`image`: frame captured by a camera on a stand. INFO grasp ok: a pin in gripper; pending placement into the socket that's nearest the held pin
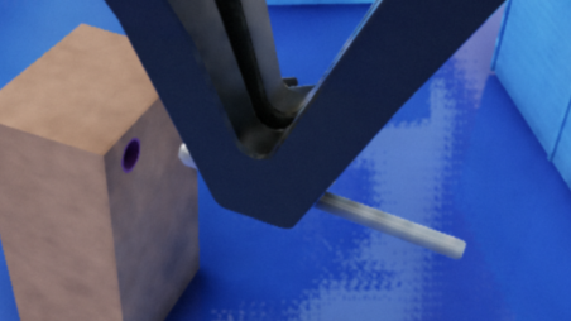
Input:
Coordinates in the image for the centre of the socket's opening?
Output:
(131, 155)
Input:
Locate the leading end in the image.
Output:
(181, 149)
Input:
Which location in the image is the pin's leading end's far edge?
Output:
(185, 150)
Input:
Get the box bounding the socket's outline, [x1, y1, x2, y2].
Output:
[123, 140, 139, 169]
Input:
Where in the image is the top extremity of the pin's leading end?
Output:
(185, 136)
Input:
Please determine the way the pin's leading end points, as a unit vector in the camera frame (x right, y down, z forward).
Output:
[-0.94, -0.34, 0.08]
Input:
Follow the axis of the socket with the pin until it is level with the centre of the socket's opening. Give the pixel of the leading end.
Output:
(127, 132)
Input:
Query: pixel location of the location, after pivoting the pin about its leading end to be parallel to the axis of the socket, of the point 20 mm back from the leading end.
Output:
(297, 185)
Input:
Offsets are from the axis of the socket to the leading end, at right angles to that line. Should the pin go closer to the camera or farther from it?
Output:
Farther
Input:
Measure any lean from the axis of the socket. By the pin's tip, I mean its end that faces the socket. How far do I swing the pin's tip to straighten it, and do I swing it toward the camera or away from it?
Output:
2°, away from the camera
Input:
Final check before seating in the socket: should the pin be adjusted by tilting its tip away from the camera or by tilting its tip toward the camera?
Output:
It should be adjusted by tilting its tip 2° away from the camera.
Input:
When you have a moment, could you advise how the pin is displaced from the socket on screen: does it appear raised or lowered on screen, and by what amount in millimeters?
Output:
Raised, 3.3 mm
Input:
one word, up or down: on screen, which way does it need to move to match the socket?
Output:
down
